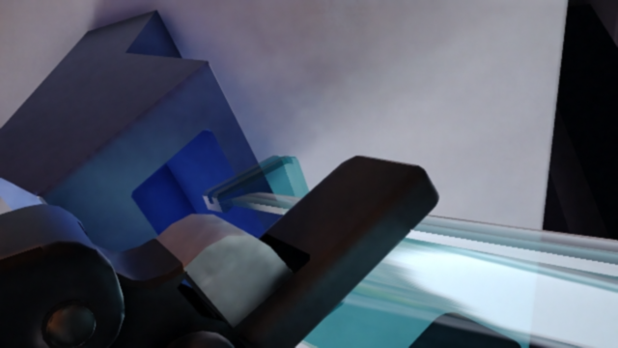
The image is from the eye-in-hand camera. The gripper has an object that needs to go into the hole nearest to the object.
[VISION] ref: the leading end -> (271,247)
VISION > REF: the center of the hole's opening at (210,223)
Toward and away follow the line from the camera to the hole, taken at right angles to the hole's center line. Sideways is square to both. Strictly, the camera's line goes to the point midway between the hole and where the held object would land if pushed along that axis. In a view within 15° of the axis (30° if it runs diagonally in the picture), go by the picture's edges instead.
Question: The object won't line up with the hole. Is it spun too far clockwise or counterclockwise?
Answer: It's spun 14.0° too far clockwise.

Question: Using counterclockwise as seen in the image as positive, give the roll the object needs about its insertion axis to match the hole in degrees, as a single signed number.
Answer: 14.0

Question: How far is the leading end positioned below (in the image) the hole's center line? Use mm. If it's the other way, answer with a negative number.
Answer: 0

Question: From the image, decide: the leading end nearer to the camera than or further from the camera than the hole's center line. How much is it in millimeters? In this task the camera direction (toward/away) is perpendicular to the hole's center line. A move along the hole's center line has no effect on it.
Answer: further, 5 mm

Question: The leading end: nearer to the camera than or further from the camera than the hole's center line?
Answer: further

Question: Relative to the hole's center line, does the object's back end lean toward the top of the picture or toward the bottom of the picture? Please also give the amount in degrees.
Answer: up, 3.3 deg

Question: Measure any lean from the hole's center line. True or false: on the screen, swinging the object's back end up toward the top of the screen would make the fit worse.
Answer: True

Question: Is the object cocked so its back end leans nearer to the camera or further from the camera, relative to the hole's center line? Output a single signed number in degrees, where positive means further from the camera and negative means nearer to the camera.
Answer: -14.1

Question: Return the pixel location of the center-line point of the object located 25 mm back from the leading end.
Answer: (331,264)

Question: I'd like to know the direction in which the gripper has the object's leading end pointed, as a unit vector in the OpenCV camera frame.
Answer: [-0.58, -0.04, 0.81]

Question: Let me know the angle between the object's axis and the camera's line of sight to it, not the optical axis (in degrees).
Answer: 33.5 deg

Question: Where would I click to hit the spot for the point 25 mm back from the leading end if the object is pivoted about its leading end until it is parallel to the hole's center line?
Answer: (346,277)

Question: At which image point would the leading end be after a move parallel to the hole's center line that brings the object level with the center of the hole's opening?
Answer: (223,228)
